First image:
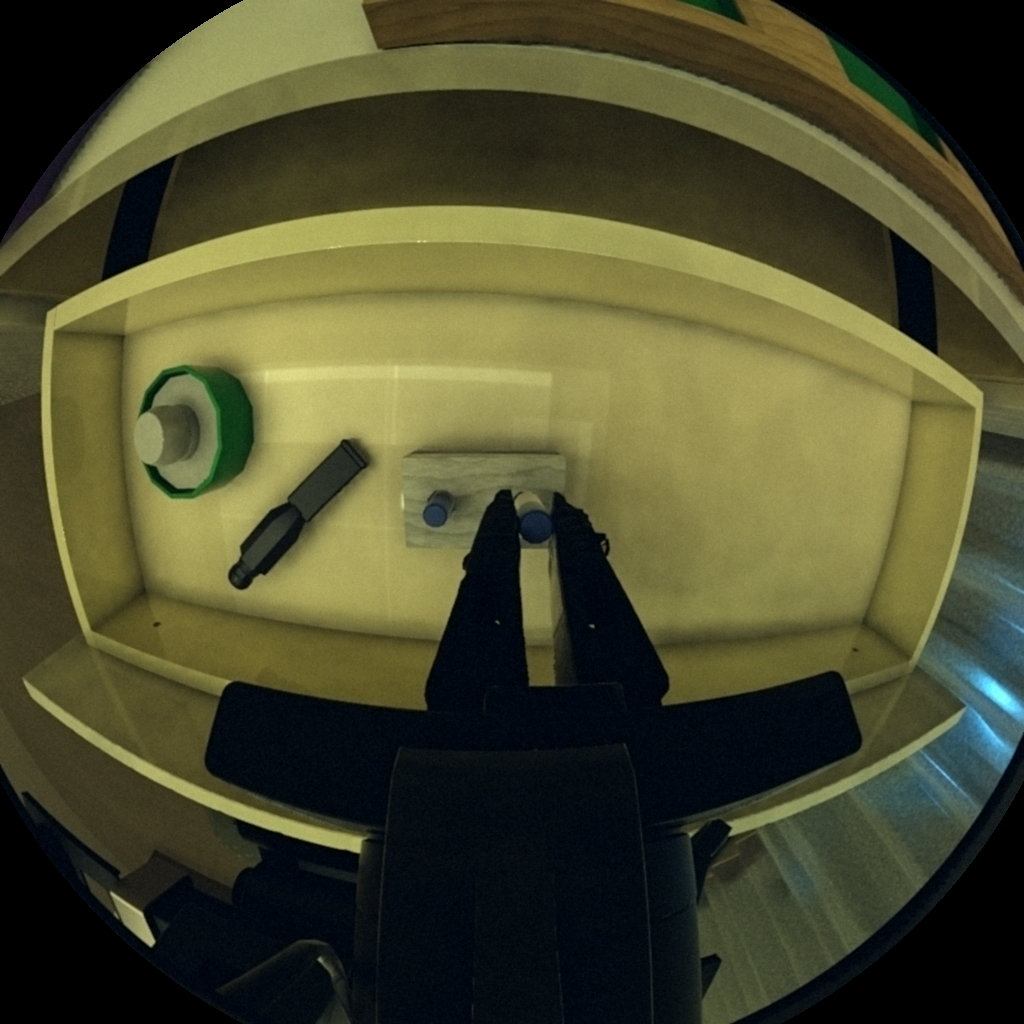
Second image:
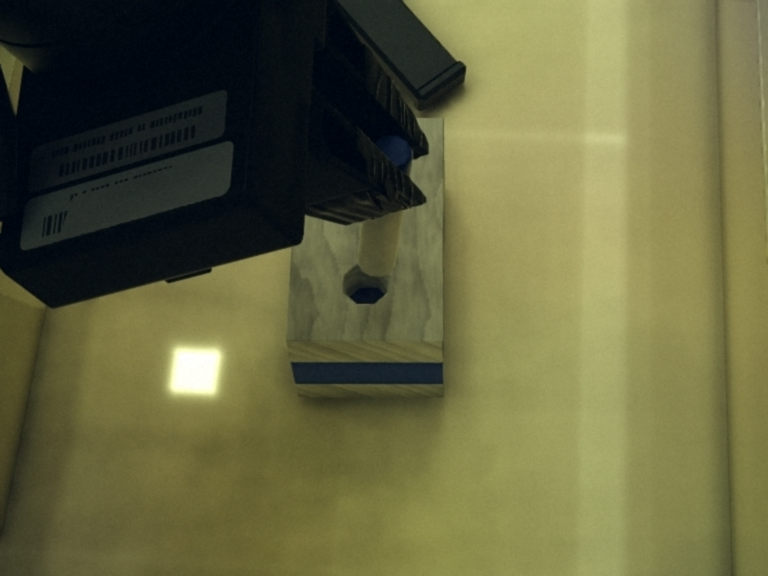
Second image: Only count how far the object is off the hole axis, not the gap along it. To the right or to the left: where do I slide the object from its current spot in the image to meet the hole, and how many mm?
To the left, 2.9 mm
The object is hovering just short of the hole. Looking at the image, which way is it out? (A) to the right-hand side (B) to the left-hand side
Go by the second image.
A
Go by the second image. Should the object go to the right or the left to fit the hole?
It should go to the left.
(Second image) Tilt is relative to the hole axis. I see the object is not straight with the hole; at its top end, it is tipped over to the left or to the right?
It is tipped to the right.
